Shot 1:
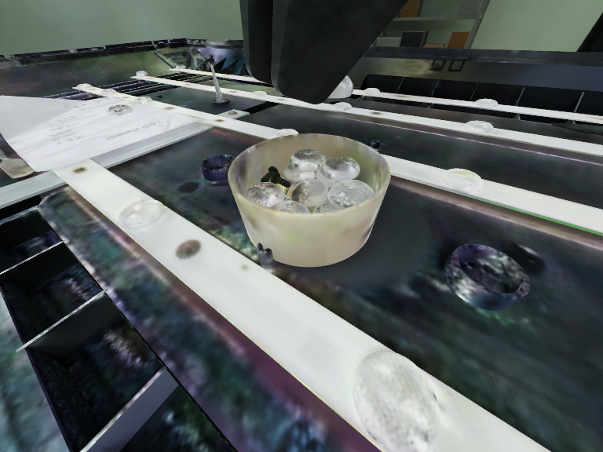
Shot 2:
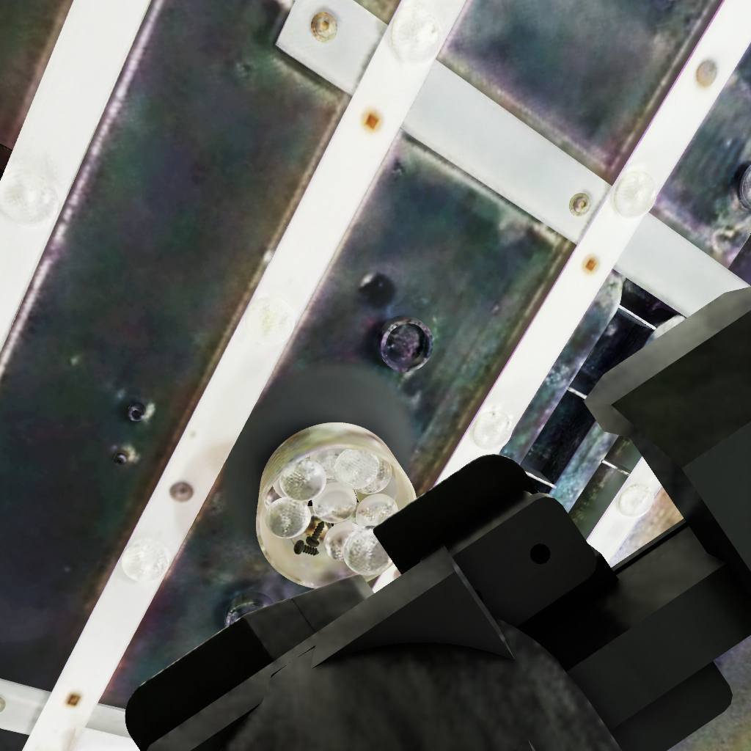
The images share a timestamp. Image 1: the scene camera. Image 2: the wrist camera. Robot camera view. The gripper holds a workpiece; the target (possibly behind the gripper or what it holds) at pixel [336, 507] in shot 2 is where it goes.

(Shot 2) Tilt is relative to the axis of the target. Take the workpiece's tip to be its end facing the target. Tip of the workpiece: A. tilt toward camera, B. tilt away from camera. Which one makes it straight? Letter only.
A
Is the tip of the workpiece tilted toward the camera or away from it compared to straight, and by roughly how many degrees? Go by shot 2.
Away from the camera, 5.7°
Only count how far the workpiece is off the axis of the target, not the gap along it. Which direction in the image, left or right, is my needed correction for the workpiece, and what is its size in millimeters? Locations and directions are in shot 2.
Left, 6.7 mm
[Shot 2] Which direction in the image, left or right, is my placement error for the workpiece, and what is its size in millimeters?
Right, 6.7 mm
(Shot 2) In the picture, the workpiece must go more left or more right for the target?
More left
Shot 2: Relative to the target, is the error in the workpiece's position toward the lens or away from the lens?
Toward the lens
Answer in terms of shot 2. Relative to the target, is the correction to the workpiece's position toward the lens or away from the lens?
Away from the lens
